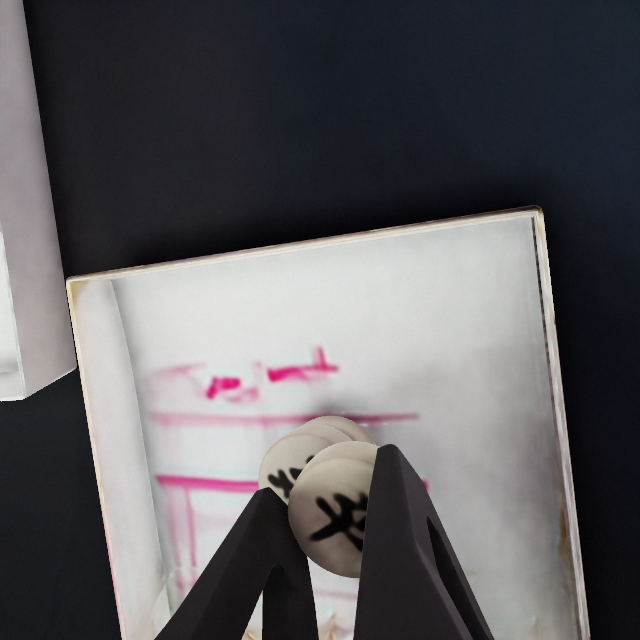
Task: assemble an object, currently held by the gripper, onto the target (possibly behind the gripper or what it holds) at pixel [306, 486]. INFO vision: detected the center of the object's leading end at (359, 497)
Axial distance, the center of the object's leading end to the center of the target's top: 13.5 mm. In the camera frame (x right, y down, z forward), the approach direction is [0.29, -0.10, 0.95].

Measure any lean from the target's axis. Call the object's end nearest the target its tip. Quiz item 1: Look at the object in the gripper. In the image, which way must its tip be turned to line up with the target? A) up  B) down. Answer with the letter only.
B
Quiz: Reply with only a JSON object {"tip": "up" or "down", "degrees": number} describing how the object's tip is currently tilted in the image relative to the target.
{"tip": "up", "degrees": 4}
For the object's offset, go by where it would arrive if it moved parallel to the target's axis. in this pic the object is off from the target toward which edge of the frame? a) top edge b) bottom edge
a
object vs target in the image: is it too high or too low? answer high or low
high
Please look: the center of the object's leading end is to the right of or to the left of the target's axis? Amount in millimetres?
16 mm right
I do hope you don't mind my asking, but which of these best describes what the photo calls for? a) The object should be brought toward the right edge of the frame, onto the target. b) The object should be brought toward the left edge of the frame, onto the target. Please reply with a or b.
b
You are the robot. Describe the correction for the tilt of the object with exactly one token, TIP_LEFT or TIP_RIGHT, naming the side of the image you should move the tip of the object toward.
TIP_RIGHT
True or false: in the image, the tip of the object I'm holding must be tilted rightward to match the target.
True
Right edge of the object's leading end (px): (420, 503)
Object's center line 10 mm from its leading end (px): (349, 519)
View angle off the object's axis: 28°
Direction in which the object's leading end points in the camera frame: [0.26, -0.17, 0.95]
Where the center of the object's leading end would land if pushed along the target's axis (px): (372, 477)
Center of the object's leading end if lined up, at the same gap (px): (288, 507)
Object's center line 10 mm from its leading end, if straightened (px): (347, 515)
